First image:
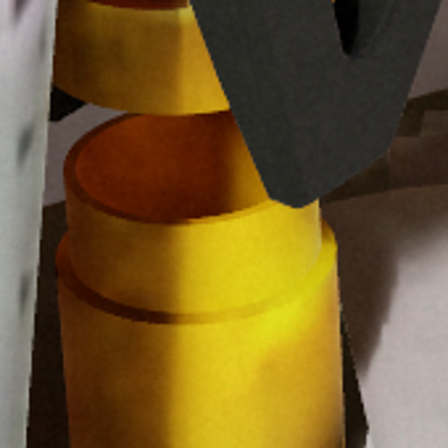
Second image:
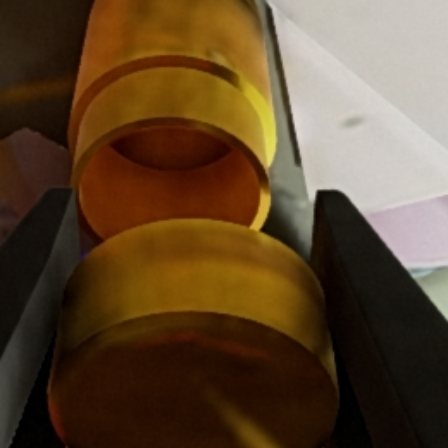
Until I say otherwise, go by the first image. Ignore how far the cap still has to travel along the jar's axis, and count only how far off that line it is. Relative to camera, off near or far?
Near

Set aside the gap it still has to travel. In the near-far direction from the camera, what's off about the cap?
It's too near the camera.
